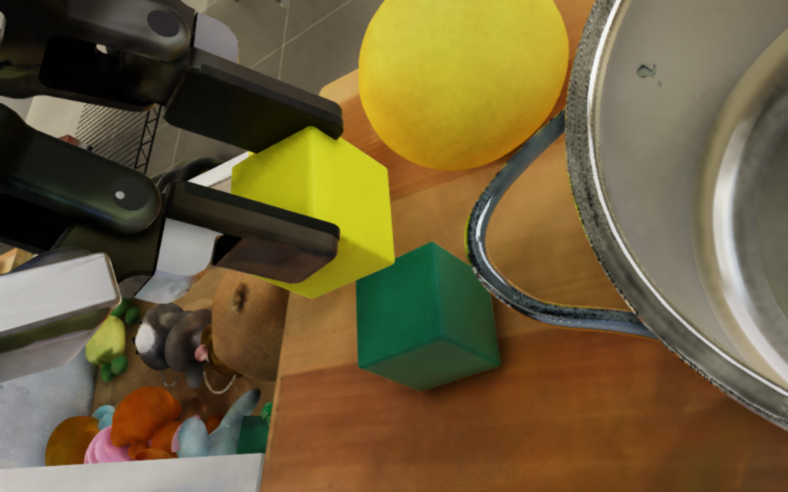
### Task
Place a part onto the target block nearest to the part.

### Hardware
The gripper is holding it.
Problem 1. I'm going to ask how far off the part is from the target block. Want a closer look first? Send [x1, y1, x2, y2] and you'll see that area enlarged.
[180, 132, 540, 492]
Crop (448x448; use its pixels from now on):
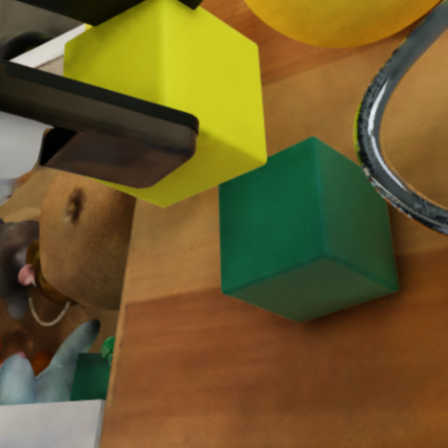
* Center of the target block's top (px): (266, 213)
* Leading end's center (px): (211, 127)
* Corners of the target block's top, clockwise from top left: (215, 178), (314, 132), (326, 254), (218, 295)
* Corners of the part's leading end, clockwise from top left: (162, 95), (259, 43), (269, 164), (163, 210)
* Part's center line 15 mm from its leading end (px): (162, 101)
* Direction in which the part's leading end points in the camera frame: [0.62, 0.34, 0.71]
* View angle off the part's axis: 49 degrees
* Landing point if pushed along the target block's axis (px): (265, 158)

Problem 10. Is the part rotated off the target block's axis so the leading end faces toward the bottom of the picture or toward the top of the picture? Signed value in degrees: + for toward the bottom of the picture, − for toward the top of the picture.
-2

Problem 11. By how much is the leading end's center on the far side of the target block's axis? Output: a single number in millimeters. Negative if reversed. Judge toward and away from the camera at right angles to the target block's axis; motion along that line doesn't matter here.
8.9

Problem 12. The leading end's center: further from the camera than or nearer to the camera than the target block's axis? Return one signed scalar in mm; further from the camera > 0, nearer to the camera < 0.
8.9

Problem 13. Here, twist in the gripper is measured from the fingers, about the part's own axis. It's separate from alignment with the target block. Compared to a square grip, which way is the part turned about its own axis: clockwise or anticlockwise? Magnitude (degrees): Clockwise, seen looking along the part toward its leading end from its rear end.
Anticlockwise, 5 degrees

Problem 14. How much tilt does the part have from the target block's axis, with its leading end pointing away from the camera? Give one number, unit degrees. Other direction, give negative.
3

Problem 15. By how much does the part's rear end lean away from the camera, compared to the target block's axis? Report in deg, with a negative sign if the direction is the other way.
-3
